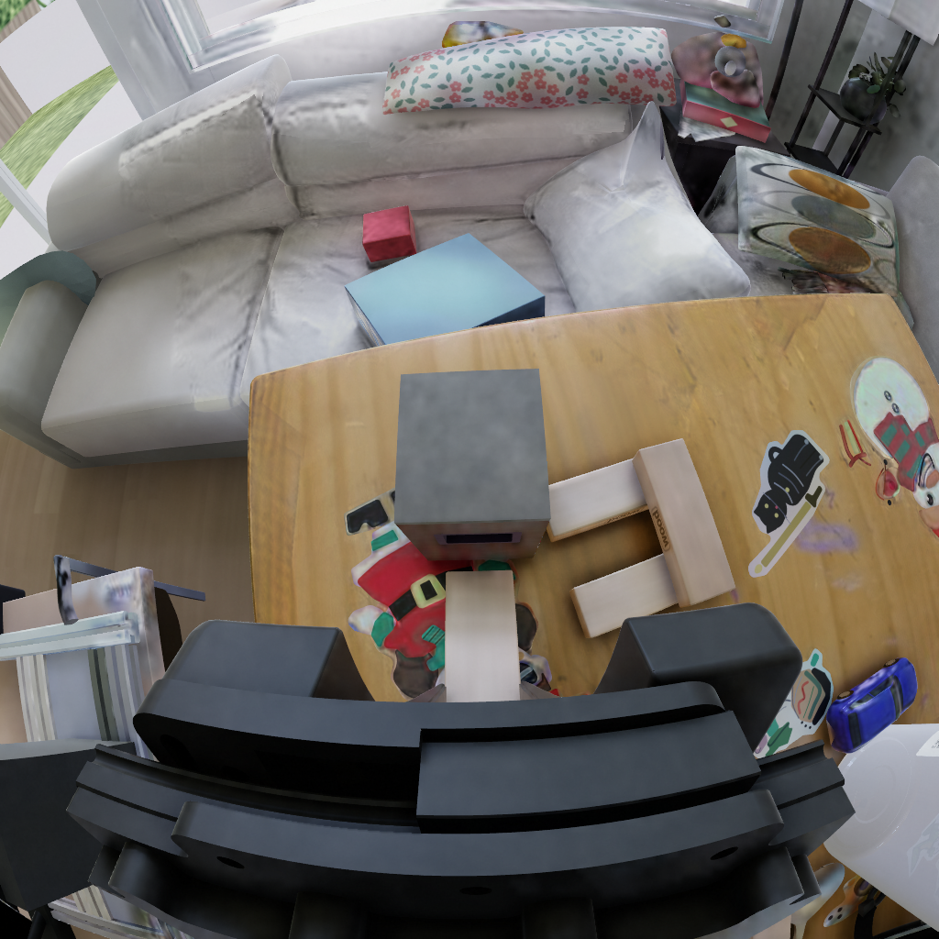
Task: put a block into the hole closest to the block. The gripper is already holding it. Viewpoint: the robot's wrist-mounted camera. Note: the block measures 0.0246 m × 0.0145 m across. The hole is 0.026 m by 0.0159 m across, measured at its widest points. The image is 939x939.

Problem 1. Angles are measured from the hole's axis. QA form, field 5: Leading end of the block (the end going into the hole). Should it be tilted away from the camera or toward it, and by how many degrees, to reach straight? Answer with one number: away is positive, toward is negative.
-23.2°

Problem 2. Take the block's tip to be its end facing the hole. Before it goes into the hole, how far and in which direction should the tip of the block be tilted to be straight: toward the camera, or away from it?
23.2° toward the camera

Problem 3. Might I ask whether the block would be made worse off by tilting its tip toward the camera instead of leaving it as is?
No
